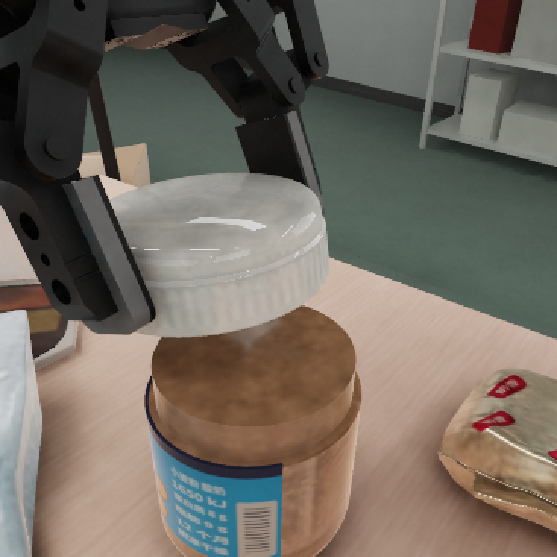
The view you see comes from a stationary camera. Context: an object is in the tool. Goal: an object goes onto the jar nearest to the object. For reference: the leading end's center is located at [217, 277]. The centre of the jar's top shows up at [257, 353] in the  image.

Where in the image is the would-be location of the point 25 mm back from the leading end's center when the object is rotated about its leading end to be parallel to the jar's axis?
[213, 202]
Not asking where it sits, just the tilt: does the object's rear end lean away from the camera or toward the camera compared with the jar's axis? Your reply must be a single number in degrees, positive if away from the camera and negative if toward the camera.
5
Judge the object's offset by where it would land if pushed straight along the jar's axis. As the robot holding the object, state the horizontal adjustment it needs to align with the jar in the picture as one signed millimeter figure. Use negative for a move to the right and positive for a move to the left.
-11.4 mm
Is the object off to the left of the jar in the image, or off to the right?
It's off to the left.
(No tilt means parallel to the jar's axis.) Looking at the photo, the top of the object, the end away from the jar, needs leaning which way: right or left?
right
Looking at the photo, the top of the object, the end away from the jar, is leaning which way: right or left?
left
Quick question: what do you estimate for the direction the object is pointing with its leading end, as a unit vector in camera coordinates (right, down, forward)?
[0.04, 0.88, 0.47]
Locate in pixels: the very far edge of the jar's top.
[252, 298]
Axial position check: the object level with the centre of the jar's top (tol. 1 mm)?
No
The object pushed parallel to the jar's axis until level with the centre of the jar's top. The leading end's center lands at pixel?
[219, 326]
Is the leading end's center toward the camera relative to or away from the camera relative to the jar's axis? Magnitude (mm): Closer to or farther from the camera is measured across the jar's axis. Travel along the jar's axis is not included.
Away, 15.3 mm
